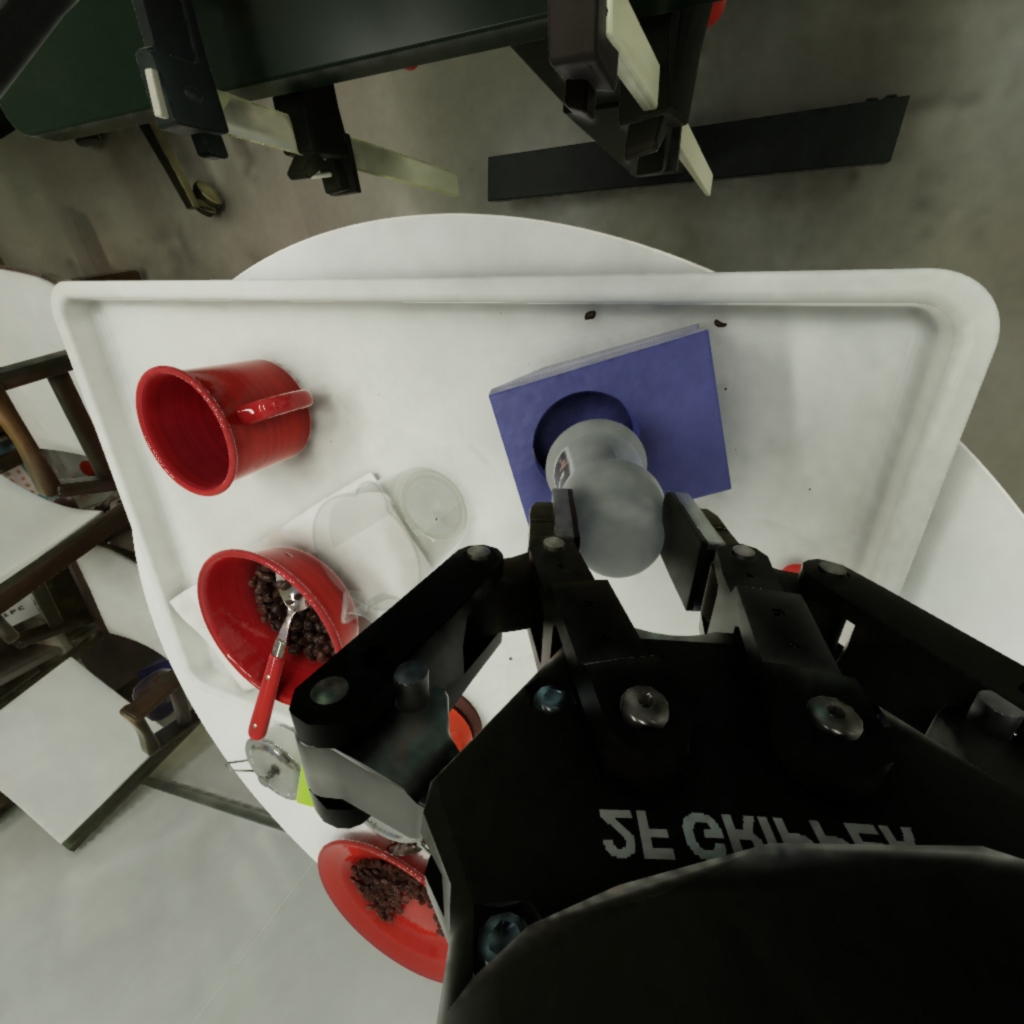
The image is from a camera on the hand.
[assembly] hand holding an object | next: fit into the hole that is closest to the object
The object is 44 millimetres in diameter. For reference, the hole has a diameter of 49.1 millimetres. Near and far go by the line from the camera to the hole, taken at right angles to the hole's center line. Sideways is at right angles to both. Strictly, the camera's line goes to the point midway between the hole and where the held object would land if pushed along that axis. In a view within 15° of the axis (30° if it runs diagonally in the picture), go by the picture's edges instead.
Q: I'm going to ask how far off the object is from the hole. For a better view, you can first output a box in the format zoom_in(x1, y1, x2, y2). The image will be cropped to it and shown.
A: zoom_in(430, 350, 680, 600)
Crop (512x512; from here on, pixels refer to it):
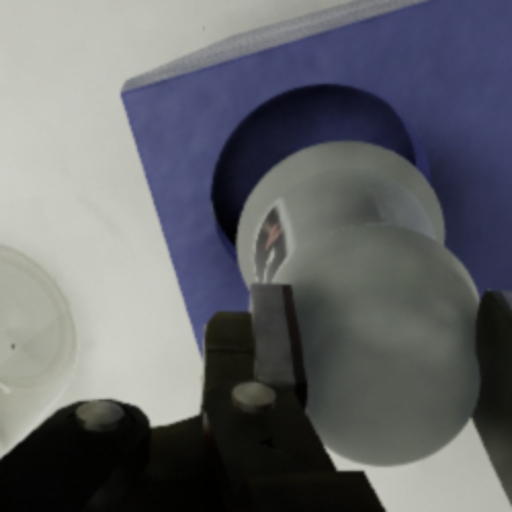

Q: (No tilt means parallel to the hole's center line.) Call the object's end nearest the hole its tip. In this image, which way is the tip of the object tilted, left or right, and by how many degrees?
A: Right, 3.0 degrees

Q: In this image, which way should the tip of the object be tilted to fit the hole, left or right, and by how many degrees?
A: Left, 3.0 degrees

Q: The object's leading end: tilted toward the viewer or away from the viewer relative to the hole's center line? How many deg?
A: toward, 3.2 degrees

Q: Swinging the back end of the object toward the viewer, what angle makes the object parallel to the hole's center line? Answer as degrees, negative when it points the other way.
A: +3.2

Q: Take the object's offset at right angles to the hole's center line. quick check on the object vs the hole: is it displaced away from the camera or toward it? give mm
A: away from the camera, 7.5 mm

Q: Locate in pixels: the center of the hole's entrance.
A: (320, 196)

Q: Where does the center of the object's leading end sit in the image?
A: (338, 239)

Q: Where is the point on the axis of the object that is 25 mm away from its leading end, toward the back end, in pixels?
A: (353, 284)

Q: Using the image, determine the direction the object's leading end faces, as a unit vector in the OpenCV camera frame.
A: [0.04, -0.43, 0.90]

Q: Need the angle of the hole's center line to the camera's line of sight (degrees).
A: 15.3 degrees

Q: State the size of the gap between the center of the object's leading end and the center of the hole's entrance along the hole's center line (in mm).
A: 11.1 mm

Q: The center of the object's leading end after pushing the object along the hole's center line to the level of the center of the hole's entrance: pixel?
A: (331, 226)
